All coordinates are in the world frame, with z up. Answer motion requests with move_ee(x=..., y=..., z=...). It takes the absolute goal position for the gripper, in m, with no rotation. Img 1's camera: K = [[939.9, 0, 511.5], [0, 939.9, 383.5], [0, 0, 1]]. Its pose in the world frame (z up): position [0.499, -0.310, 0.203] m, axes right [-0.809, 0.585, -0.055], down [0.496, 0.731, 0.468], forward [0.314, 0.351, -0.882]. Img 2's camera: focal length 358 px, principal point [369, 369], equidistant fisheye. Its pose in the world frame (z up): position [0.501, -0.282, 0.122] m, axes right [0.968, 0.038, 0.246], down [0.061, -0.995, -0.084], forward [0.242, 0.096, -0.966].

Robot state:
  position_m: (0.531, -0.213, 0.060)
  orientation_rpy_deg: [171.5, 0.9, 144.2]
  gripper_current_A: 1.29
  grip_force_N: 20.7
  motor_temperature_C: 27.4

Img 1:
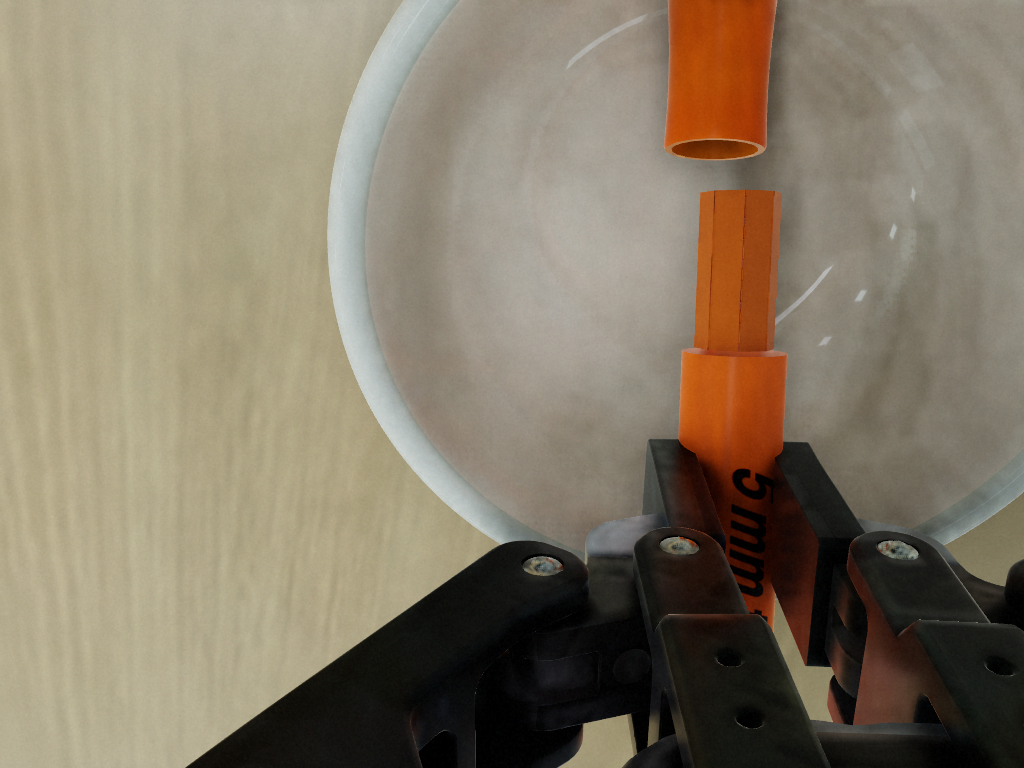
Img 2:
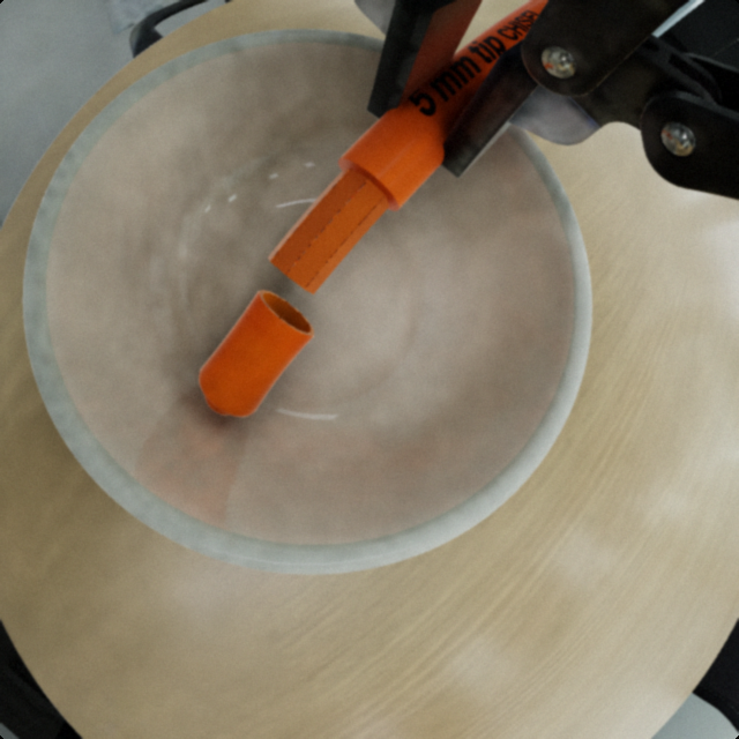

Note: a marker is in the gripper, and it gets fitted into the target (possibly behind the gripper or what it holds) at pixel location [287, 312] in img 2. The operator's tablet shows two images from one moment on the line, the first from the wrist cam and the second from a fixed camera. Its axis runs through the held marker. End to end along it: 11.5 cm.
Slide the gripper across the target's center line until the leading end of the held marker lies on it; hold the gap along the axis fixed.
move_ee(x=0.536, y=-0.213, z=0.055)
